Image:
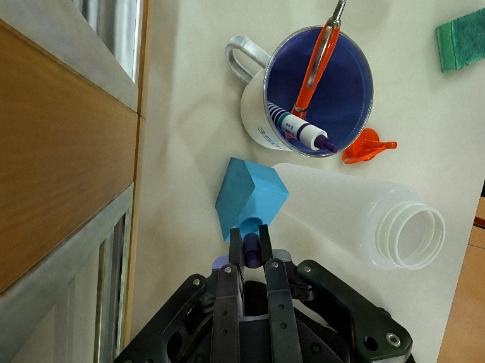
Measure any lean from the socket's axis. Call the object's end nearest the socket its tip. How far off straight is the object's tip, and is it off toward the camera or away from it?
16°, away from the camera
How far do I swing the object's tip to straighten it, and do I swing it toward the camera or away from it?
16°, toward the camera
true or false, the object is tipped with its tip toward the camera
false
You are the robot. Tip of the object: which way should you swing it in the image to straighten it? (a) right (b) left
b
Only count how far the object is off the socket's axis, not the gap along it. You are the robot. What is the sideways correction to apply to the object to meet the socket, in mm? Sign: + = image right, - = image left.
+3.3 mm
